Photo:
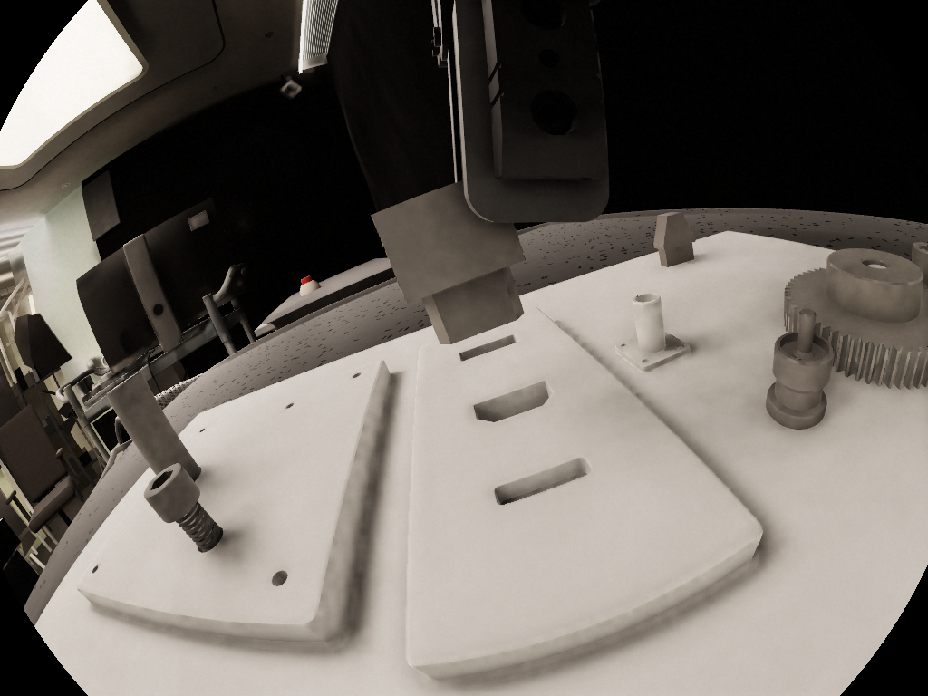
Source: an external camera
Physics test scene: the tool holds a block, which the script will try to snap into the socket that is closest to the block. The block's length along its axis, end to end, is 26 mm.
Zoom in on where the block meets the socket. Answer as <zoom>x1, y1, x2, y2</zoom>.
<zoom>270, 110, 730, 570</zoom>
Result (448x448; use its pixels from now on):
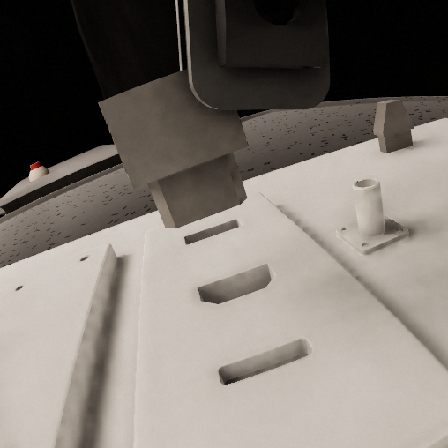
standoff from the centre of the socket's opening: 22.6 mm
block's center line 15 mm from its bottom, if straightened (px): [180, 136]
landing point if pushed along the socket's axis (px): [235, 302]
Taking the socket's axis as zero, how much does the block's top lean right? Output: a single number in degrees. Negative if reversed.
-1.3
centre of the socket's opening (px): [237, 285]
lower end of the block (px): [205, 210]
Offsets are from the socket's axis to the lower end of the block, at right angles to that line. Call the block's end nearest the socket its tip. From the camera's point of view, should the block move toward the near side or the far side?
Toward the far side.
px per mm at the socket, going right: 4.2
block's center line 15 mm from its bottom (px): [178, 137]
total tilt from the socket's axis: 1.4 deg
